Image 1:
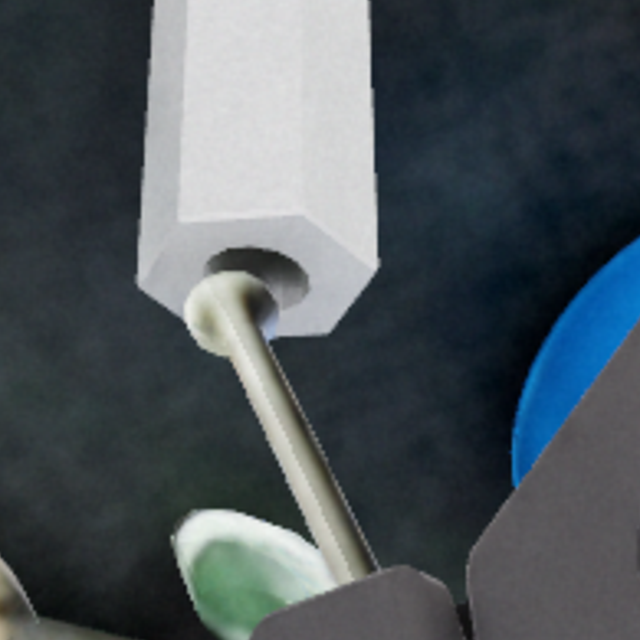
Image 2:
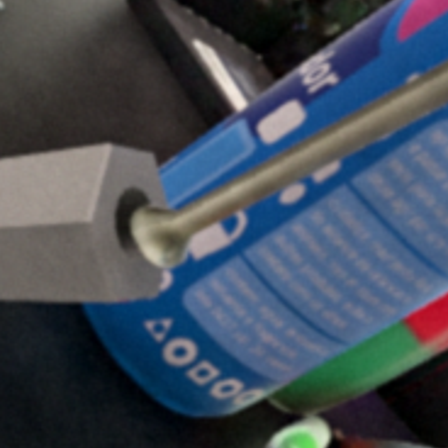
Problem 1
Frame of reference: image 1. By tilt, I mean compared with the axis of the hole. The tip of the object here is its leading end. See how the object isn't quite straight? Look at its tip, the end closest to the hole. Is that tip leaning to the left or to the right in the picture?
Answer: Left
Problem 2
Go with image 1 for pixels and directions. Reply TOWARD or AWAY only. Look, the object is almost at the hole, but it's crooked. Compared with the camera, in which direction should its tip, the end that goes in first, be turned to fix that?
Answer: TOWARD
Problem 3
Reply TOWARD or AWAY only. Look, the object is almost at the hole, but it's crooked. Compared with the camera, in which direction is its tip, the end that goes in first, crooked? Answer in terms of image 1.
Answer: AWAY
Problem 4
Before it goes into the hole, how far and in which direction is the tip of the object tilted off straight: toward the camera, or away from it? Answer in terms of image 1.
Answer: 18° away from the camera
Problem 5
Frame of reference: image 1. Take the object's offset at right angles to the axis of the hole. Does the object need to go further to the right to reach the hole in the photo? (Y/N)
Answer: Y
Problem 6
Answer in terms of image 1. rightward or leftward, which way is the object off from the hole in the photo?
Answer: leftward
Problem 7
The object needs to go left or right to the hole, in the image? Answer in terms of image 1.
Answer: Right
